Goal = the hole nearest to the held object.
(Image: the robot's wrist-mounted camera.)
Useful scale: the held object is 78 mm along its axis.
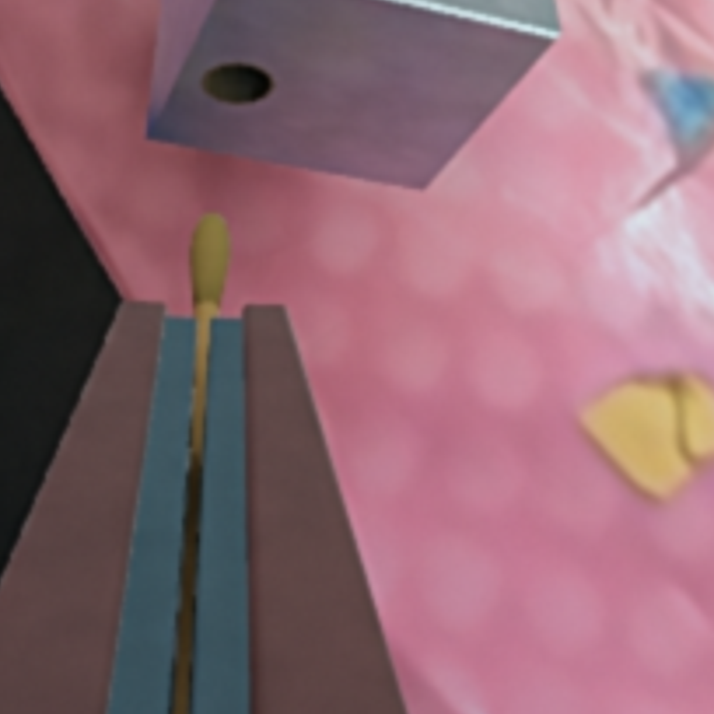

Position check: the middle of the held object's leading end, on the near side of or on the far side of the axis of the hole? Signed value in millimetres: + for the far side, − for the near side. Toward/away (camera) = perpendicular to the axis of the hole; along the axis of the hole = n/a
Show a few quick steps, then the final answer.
Leading end at (212, 217), hole at (238, 84)
Gap along the axis ≈ 15.7 mm
Pushed straight in, it lands at (219, 107)
Its miss has a component of 24.5 px to the far side
Scale that way ≈ 4.33 px/mm
Offset = 24.5 / 4.33 = 5.7 mm
=> 5.7

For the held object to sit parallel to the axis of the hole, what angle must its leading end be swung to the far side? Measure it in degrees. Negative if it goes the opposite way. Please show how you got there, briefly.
If it were straight, the held object would be seen about 62° from end-on
It's seen about 47° from end-on
Its tail end leans 62 - 47 = 15° to the near side, so its leading end points to the far side
=> -15

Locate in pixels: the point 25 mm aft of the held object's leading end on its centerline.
(200, 404)

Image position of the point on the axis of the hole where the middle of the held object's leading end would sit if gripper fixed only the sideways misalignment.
(233, 195)

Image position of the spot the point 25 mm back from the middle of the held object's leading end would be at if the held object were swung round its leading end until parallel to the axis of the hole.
(199, 437)

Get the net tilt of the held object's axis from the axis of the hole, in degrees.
16
